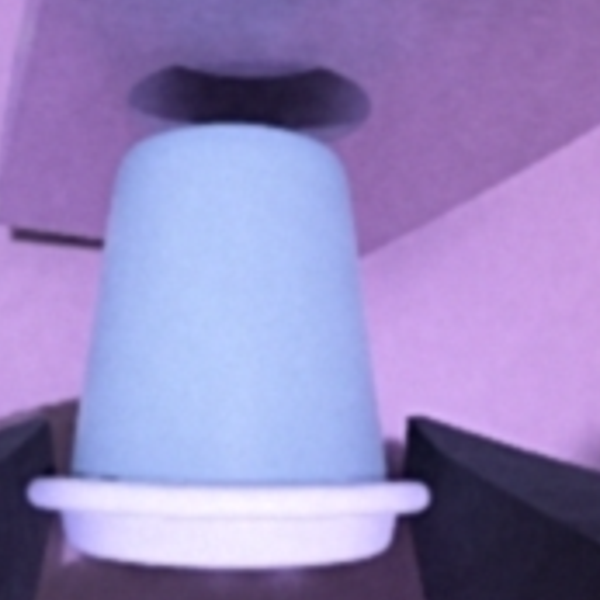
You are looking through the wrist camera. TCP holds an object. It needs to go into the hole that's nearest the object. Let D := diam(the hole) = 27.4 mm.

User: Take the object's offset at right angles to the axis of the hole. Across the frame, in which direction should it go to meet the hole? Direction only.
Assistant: right
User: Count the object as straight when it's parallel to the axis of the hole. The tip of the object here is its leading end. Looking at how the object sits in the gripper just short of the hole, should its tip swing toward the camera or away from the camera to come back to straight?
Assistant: Its tip should swing 2.3° toward the camera.
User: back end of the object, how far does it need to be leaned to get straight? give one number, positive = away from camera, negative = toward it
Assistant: +2.3°
